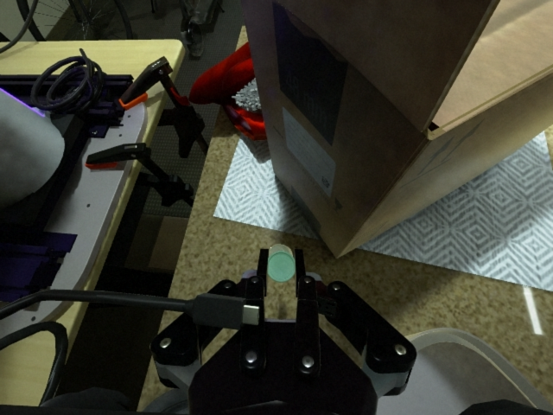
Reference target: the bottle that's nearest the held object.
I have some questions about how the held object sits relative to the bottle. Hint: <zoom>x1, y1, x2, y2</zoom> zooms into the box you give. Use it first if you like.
<zoom>230, 220, 330, 320</zoom>
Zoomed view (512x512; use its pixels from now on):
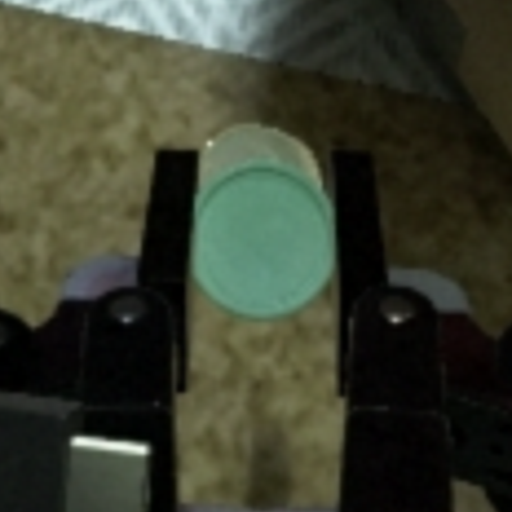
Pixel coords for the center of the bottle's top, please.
(239,185)
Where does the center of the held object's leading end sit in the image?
(260,248)
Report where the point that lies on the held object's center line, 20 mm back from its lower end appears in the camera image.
(261,237)
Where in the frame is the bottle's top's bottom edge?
(239,236)
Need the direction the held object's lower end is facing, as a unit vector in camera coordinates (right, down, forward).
[0.01, 0.35, 0.94]
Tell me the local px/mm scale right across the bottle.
5.1
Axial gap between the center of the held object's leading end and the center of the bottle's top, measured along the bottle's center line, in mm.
Unclear from nearly end-on: roughly 9 to 33 mm. A side view would help.
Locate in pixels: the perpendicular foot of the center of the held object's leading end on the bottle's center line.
(231,169)
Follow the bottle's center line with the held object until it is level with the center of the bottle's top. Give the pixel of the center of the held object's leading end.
(266,259)
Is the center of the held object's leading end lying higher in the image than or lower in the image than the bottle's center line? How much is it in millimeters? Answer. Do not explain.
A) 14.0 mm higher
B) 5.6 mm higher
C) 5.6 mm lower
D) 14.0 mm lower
D
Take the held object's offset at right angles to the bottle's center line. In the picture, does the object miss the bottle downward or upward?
It misses downward in the picture.
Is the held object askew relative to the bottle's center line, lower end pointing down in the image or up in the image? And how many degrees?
Up, 1.2°
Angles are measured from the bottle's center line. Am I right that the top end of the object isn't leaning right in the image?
No
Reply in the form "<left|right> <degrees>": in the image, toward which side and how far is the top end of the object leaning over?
right 4.4
